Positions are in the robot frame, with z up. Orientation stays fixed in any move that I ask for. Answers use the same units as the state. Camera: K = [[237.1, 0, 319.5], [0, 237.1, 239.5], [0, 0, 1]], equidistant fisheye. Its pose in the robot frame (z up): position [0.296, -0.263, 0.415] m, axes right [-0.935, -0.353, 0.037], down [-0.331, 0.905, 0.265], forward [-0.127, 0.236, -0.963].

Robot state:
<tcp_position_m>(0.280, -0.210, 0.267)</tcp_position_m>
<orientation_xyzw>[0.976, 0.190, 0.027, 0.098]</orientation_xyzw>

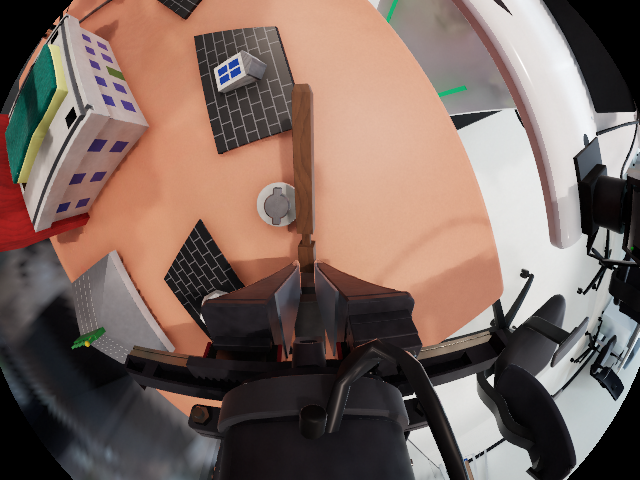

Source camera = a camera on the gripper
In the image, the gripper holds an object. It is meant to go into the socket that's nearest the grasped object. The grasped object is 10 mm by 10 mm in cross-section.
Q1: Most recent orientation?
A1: [0.976, 0.190, 0.027, 0.098]

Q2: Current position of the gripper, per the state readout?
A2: (0.280, -0.210, 0.267)

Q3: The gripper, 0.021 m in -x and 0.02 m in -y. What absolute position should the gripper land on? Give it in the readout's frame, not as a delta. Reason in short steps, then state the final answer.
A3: Now at (0.280, -0.210, 0.267)
Move by (-0.021, -0.020, 0.000)
x: 0.280 - 0.021 = 0.259
y: -0.210 - 0.020 = -0.230
z: 0.267 + 0.000 = 0.267
So: (0.259, -0.230, 0.267)
